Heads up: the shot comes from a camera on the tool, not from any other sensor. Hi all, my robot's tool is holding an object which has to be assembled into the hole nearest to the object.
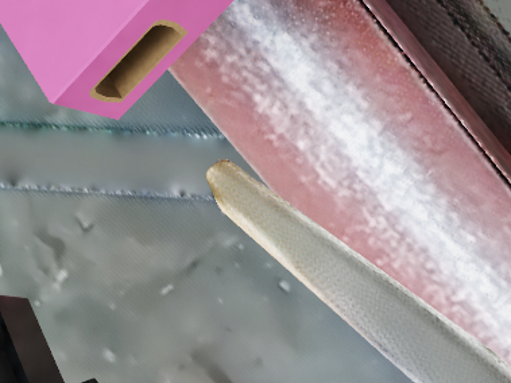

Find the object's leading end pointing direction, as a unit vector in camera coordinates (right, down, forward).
[-0.77, -0.62, 0.17]

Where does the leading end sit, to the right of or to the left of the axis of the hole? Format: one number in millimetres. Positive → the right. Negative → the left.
0.2

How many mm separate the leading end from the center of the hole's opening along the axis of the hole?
25.1 mm

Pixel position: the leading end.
(208, 167)

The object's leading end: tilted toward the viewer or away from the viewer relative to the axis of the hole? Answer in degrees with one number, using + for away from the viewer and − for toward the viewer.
1.5

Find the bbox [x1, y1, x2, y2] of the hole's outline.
[90, 21, 185, 100]

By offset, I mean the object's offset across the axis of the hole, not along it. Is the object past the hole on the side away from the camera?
Yes

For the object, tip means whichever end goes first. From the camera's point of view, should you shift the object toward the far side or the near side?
The near side

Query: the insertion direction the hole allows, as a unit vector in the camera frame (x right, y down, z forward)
[-0.56, -0.81, 0.19]

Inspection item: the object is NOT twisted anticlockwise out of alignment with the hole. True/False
False

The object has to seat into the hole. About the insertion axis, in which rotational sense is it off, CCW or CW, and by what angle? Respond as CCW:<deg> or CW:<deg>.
CCW:22.5

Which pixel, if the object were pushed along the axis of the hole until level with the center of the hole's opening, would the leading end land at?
(142, 67)

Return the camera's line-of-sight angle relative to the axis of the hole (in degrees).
55.9°

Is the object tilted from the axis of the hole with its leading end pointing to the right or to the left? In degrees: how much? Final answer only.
Left, 15.8°

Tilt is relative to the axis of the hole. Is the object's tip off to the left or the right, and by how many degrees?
The left, 15.8°
